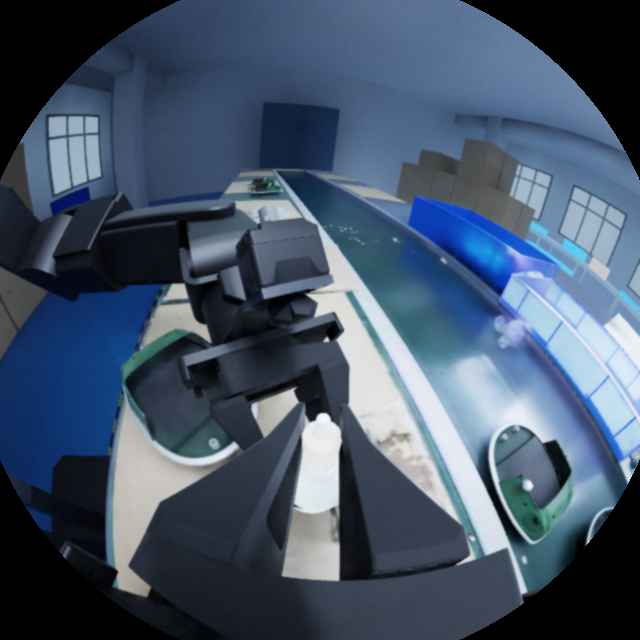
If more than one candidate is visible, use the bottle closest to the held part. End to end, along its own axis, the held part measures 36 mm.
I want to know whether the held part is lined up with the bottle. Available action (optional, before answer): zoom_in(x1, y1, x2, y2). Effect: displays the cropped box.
zoom_in(270, 400, 370, 500)
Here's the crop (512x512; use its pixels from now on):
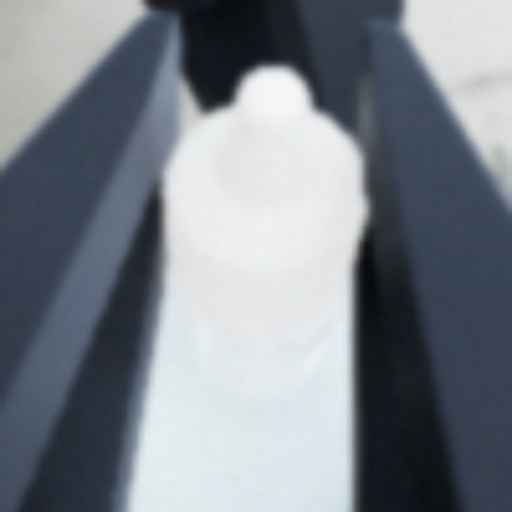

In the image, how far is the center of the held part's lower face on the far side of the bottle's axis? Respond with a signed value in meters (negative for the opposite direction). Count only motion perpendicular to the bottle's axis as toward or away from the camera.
0.0024

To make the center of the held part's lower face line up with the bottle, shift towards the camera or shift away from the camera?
towards

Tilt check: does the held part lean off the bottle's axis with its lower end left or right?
right
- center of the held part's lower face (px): (261, 259)
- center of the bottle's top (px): (276, 296)
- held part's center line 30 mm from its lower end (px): (260, 122)
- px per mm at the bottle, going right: 10.9
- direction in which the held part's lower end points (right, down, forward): [0.00, 0.77, 0.64]
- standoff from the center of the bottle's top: 0.0019 m
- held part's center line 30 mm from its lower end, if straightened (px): (305, 124)
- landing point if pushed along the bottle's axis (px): (258, 265)
